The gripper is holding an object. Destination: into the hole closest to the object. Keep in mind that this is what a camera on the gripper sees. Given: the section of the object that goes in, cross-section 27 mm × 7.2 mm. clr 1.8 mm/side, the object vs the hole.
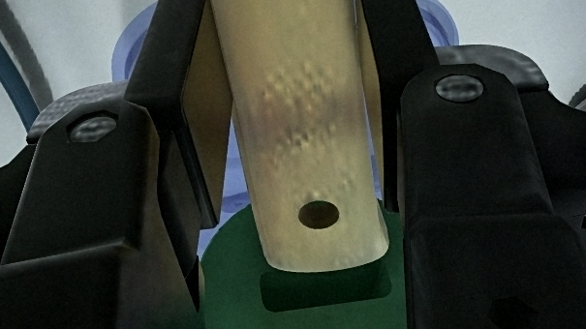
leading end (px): (329, 262)
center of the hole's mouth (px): (326, 284)
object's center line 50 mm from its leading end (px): (298, 78)
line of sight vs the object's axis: 40 deg
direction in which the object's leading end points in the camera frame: [0.13, 0.74, 0.66]
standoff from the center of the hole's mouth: 8.7 mm
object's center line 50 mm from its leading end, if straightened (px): (355, 96)
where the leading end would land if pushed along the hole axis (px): (326, 282)
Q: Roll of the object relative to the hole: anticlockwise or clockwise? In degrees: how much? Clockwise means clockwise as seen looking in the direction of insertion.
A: clockwise, 8 deg
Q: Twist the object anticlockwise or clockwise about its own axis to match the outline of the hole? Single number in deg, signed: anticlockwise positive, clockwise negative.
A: 8
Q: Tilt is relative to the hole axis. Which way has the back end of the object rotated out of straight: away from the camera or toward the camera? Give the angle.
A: Away from the camera, 5°
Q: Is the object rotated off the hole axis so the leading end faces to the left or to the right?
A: right
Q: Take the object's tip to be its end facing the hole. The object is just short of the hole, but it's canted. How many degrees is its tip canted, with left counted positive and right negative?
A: -12°
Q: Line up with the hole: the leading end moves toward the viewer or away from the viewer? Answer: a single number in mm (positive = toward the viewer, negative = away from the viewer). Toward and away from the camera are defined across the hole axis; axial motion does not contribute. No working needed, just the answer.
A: 0.6
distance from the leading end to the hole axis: 0.6 mm
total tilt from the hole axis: 13 deg
